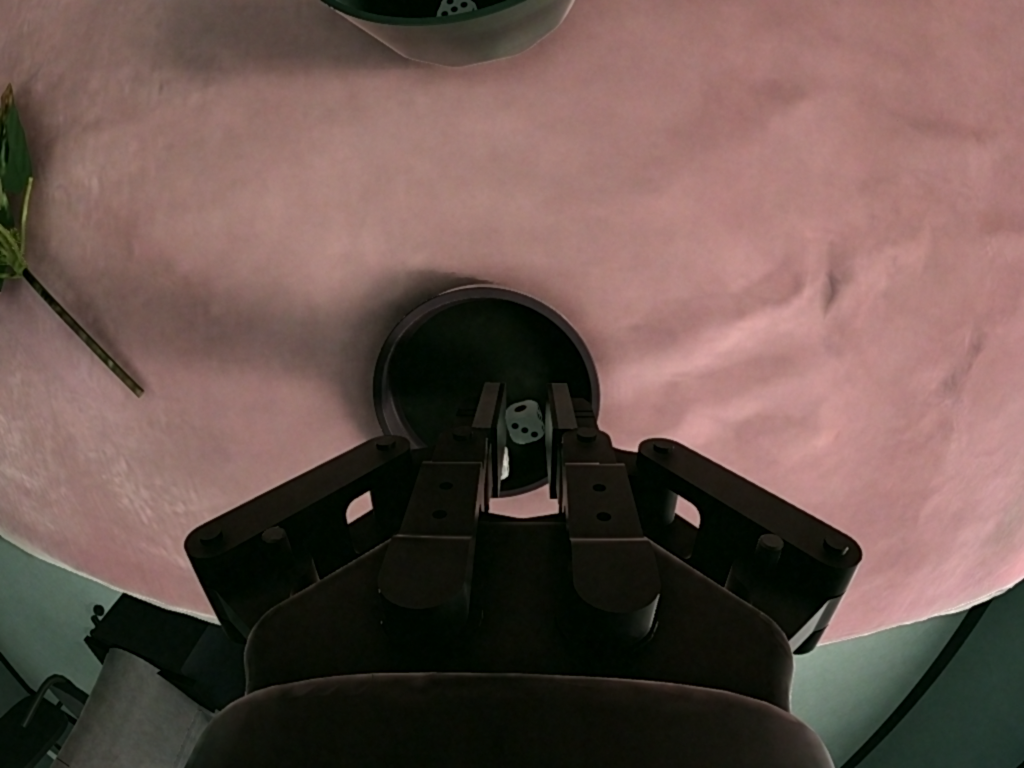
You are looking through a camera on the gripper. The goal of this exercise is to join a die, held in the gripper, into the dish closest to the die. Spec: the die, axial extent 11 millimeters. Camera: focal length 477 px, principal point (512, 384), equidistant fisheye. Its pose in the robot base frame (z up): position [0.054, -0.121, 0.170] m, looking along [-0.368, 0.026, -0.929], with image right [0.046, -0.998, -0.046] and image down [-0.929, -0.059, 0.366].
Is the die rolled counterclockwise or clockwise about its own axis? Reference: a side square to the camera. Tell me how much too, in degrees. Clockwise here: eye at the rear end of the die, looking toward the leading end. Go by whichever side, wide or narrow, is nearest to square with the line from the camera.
20 deg counterclockwise
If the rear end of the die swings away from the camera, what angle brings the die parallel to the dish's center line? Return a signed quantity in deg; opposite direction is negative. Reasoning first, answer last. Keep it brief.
If it were straight, the die would be seen about 25° from end-on
It's seen about 30° from end-on
Its rear end leans 30 - 25 = 5° farther from the camera, so its leading end points closer to the camera
Final answer: -5
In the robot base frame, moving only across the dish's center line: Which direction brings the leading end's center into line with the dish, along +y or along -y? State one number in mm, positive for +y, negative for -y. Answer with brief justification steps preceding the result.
Move right ≈ -15.0 mm, along [-0.09, -1.00, 0.00]
Move farther from the camera ≈ 0.9 mm, along [-1.00, 0.09, 0.00]
y: -15.0 × -1.0 + 0.9 × 0.09 = 15.1 mm
Final answer: 15.1
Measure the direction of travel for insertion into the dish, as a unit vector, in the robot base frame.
[0.00, 0.00, -1.00]
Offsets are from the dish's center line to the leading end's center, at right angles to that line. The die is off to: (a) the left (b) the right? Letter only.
b
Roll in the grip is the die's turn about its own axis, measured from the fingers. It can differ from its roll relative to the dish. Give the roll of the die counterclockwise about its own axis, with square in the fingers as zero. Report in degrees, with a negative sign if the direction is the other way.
18
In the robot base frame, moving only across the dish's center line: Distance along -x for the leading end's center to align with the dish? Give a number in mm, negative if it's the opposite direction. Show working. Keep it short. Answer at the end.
Move right ≈ -15.0 mm, along [-0.09, -1.00, 0.00]
Move farther from the camera ≈ 0.9 mm, along [-1.00, 0.09, 0.00]
x: -15.0 × -0.09 + 0.9 × -1.0 = 0.4 mm
Final answer: -0.4
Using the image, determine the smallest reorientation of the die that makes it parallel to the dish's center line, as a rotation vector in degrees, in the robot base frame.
[0, 5, 0]
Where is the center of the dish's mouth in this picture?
(484, 403)
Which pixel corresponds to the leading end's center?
(525, 413)
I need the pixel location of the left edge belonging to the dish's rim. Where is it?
(380, 387)
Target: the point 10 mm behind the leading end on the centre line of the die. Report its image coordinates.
(524, 429)
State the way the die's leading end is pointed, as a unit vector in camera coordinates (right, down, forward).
[0.05, -0.44, 0.90]
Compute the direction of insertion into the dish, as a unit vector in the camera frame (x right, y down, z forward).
[0.05, -0.37, 0.93]
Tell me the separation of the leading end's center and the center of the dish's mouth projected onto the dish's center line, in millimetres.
6.0
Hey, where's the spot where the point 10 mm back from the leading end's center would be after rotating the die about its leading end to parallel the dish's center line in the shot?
(525, 426)
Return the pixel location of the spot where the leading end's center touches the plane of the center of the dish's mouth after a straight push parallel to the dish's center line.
(526, 406)
